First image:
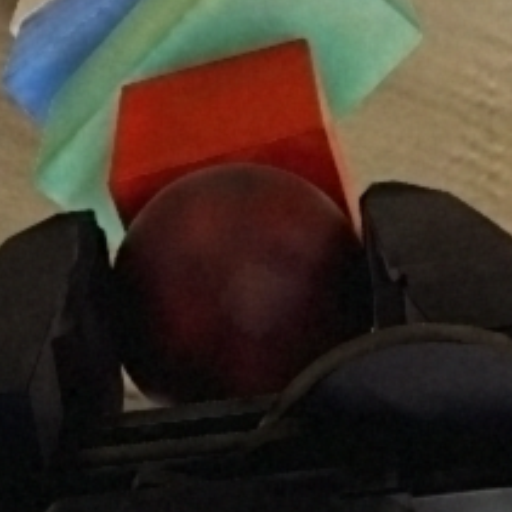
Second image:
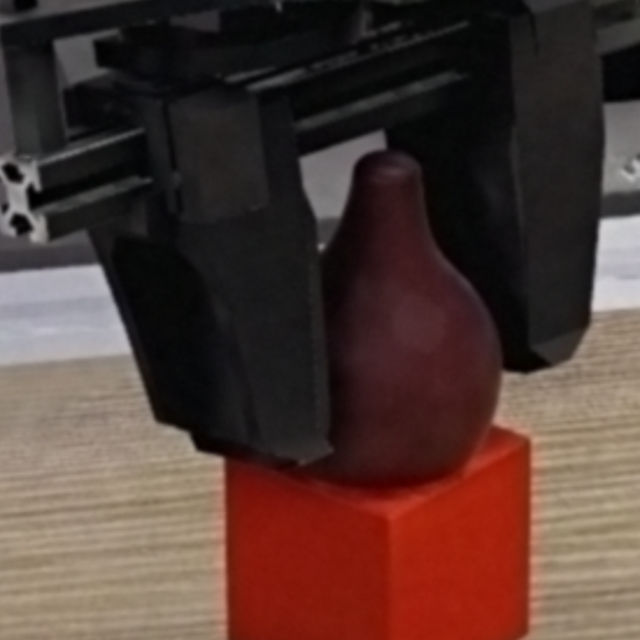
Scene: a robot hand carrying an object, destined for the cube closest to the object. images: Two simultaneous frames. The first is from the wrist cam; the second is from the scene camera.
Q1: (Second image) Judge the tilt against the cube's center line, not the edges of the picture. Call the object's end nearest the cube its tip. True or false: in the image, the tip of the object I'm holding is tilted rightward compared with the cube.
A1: False

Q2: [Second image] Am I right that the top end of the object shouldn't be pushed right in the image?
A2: Yes

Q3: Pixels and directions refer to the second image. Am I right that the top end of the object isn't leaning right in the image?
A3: No

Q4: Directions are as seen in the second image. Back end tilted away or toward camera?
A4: toward
